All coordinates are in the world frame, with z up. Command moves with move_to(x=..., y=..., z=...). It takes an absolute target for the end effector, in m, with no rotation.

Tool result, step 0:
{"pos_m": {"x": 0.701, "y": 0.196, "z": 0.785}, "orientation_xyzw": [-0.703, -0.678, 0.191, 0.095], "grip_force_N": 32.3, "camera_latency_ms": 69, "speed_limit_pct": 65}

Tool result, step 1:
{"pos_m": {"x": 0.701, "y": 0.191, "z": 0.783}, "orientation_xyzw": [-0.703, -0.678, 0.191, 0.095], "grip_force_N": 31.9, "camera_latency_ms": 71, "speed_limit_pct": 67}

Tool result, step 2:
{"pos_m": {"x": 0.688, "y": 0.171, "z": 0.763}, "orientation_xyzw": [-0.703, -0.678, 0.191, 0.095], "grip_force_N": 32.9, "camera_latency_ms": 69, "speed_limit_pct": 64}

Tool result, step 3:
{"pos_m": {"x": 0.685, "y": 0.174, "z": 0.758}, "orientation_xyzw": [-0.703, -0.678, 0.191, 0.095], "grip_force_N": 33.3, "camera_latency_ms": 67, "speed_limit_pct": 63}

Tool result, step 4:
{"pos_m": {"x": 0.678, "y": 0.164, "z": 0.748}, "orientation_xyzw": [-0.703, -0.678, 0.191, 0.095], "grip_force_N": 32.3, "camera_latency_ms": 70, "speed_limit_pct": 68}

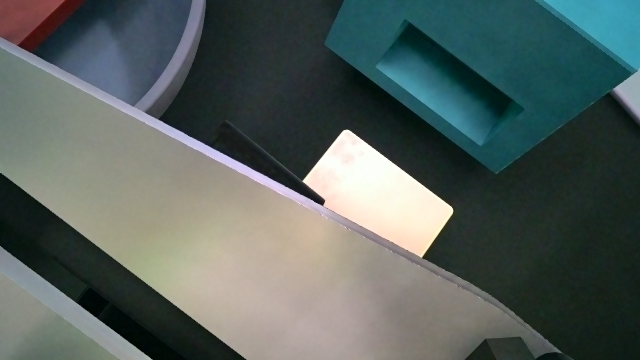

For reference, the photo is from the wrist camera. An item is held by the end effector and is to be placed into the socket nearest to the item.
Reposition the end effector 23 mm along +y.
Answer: move_to(x=0.678, y=0.187, z=0.748)
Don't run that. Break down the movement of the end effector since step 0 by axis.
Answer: {"x": -0.023, "y": -0.032, "z": -0.037}
